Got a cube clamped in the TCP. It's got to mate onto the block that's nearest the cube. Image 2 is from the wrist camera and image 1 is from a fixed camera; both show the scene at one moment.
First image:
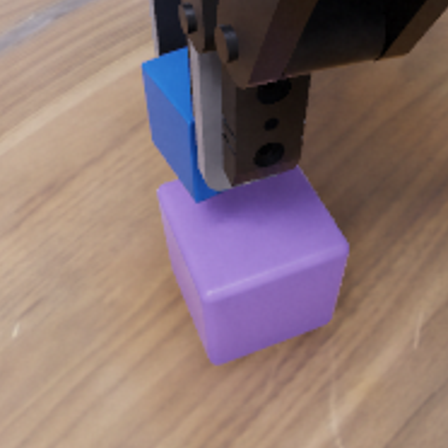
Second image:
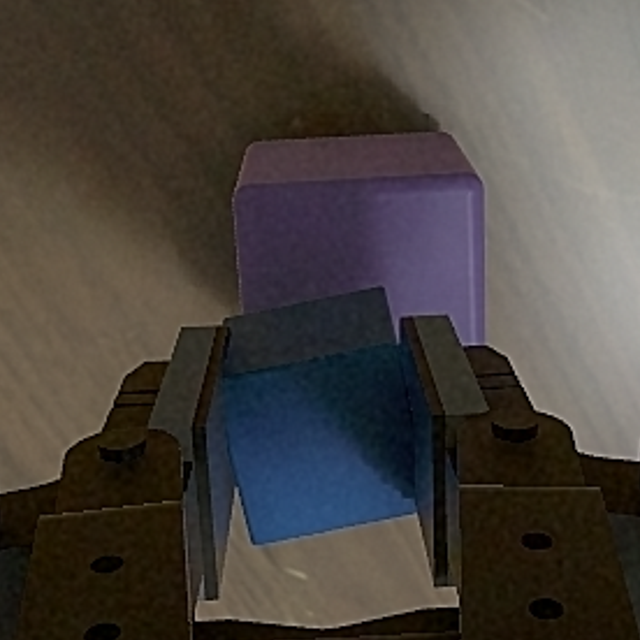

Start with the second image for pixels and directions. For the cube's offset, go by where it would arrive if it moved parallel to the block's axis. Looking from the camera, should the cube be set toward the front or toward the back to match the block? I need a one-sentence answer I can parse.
It should be set toward the front.

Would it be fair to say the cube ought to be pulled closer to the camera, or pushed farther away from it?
pulled

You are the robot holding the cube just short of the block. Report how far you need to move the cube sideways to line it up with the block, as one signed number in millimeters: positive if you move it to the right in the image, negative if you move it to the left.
+8 mm

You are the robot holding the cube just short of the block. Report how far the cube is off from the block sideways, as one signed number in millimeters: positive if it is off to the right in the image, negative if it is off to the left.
-8 mm

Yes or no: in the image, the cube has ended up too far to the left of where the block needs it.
Yes

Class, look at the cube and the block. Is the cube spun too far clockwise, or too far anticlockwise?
anticlockwise

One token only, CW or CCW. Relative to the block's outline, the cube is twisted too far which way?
CCW

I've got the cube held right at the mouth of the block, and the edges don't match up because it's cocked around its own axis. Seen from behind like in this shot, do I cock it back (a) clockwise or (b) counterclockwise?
a
